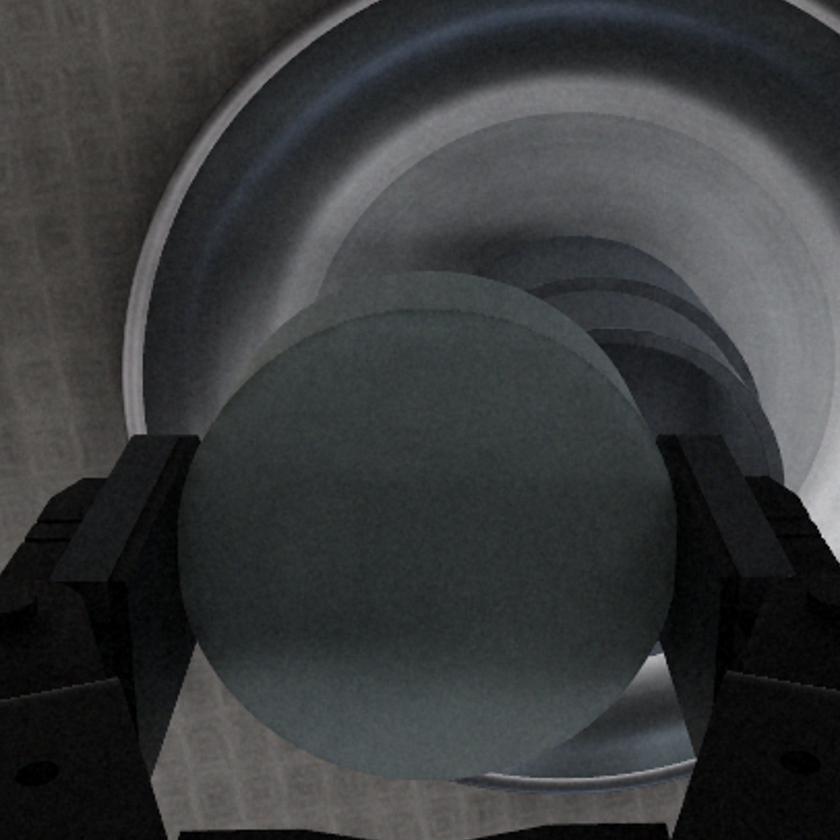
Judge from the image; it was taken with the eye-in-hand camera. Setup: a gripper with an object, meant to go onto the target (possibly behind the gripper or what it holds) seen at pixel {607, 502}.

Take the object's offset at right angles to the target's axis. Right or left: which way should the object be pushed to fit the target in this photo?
It should be pushed to the right.

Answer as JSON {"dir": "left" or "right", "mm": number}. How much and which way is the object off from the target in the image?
{"dir": "left", "mm": 20.9}

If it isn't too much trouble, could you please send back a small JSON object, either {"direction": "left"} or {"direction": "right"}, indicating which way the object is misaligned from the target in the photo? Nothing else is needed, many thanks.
{"direction": "left"}

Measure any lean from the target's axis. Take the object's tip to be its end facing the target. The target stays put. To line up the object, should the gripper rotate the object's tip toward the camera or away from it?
Rotate the tip 2° toward the camera.

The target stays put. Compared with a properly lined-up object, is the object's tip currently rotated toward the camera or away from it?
The tip is rotated 2° away from the camera.

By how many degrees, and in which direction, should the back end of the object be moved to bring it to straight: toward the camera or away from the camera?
2°, away from the camera

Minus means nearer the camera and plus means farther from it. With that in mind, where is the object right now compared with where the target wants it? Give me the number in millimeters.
-8.5 mm

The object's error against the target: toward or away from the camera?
Toward

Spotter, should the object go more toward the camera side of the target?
No
